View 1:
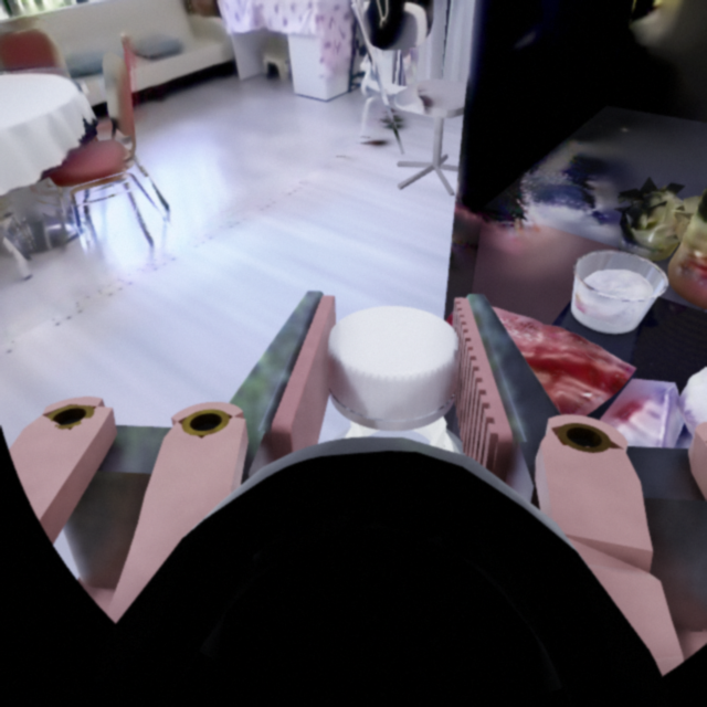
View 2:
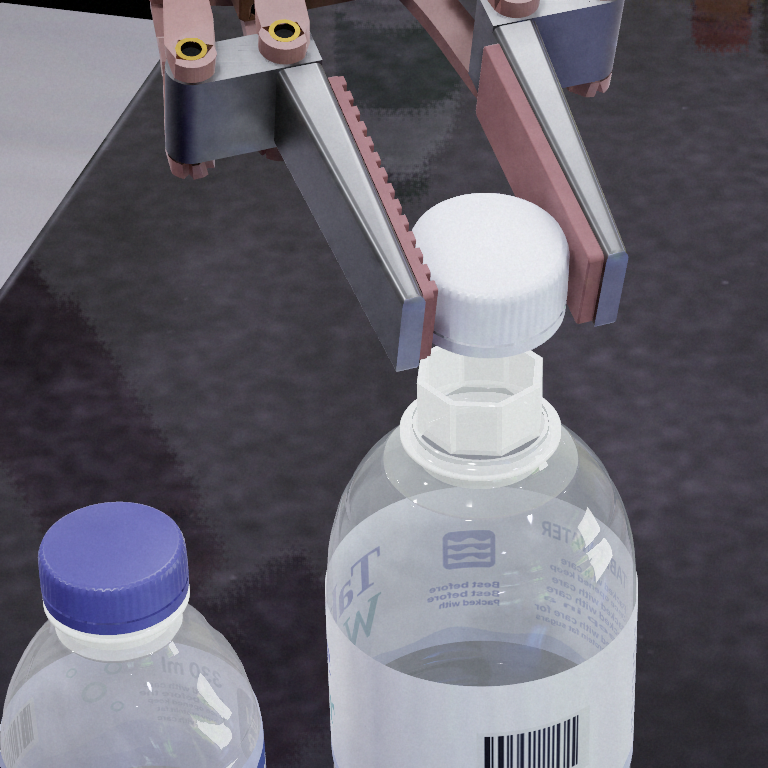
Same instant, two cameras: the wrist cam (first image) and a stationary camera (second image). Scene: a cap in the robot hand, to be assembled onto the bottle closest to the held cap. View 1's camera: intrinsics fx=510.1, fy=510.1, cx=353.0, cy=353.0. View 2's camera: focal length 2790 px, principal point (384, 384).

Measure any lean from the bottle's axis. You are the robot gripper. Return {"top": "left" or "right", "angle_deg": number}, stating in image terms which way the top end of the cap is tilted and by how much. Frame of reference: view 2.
{"top": "right", "angle_deg": 2.6}
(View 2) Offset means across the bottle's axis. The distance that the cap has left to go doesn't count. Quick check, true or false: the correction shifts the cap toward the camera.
True
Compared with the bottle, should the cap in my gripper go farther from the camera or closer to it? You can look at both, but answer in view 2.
It should go closer to the camera.
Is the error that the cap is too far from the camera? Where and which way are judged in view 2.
Yes
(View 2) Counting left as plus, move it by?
1.1 mm
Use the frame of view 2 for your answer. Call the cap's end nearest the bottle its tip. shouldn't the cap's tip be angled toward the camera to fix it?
yes
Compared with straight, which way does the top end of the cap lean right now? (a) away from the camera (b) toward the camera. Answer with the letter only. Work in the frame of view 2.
b
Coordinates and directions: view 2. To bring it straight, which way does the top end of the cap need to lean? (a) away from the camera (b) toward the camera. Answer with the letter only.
a
